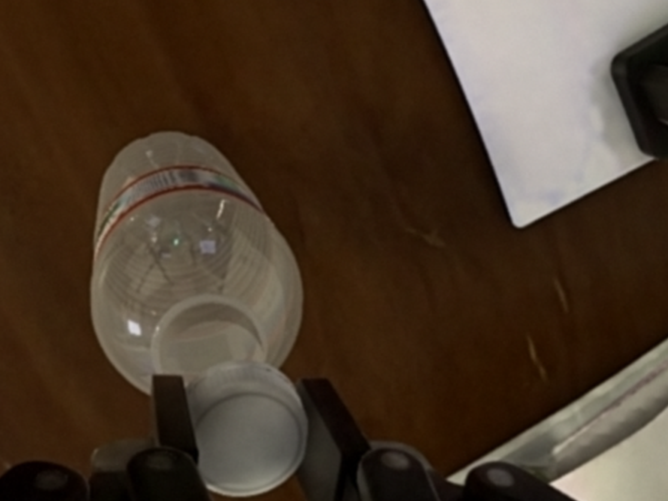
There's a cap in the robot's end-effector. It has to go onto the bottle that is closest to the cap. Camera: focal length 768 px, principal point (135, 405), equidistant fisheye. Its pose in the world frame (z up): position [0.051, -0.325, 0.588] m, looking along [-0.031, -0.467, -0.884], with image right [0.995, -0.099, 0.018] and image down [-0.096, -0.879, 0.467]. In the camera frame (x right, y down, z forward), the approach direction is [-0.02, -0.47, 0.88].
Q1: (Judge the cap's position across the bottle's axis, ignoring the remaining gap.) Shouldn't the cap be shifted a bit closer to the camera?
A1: Yes
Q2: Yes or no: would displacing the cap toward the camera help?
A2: Yes
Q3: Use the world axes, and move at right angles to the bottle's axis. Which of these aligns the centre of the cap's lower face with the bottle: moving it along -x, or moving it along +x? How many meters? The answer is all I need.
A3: -x, 0.0033 m
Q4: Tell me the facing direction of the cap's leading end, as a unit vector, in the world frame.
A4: [-0.01, -0.02, -1.00]
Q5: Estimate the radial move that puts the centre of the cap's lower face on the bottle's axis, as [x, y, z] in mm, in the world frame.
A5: [-3.3, 4.9, 0.0]
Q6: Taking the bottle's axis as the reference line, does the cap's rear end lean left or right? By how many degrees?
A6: Right, 1°
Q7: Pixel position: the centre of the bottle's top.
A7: (214, 368)
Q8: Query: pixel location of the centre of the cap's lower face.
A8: (238, 418)
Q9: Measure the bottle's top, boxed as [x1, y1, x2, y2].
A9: [163, 320, 265, 413]
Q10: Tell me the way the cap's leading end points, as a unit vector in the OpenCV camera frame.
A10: [-0.03, -0.45, 0.89]
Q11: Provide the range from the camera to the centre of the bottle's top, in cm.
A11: 18.4 cm
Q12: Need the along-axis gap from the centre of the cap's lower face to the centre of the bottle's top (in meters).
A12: 0.0166 m
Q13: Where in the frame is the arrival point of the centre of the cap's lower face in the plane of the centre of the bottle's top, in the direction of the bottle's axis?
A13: (229, 385)
